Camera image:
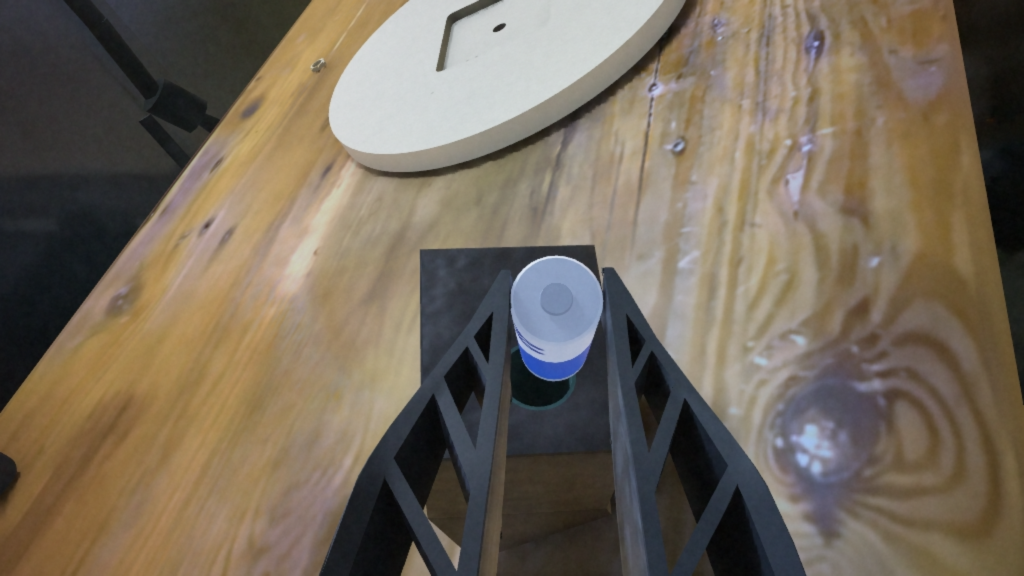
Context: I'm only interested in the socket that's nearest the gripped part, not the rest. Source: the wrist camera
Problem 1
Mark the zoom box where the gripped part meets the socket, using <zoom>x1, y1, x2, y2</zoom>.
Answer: <zoom>350, 90, 720, 460</zoom>
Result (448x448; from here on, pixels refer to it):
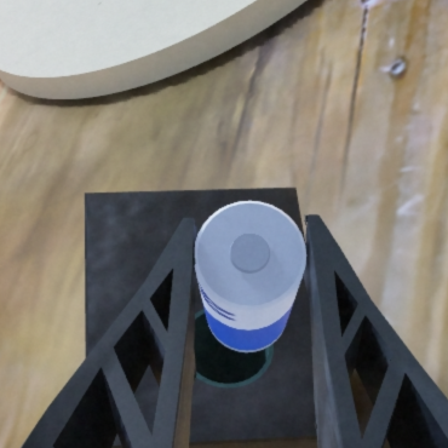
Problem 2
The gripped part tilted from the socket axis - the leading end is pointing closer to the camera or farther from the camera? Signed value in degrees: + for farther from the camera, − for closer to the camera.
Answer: 23.2
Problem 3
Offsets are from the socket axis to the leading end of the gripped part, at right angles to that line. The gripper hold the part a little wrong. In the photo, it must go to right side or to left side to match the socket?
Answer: Left side
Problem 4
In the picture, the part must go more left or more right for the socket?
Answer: More left
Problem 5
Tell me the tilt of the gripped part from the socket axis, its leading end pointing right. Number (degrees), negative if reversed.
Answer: 1.5
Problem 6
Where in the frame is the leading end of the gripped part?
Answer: (246, 312)
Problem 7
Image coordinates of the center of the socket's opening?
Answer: (226, 345)
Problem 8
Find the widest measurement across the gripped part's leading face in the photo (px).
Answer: 81 px
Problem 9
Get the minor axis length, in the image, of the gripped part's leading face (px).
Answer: 80 px
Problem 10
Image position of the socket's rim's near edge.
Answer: (219, 382)
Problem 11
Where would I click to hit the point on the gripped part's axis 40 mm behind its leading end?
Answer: (249, 267)
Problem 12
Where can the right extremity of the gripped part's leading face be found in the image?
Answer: (287, 319)
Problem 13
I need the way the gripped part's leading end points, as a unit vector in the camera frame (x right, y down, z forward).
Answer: [0.05, 0.23, 0.97]
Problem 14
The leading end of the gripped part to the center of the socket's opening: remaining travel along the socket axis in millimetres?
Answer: 12 mm
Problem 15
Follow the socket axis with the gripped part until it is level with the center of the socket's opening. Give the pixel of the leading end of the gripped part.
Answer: (240, 346)
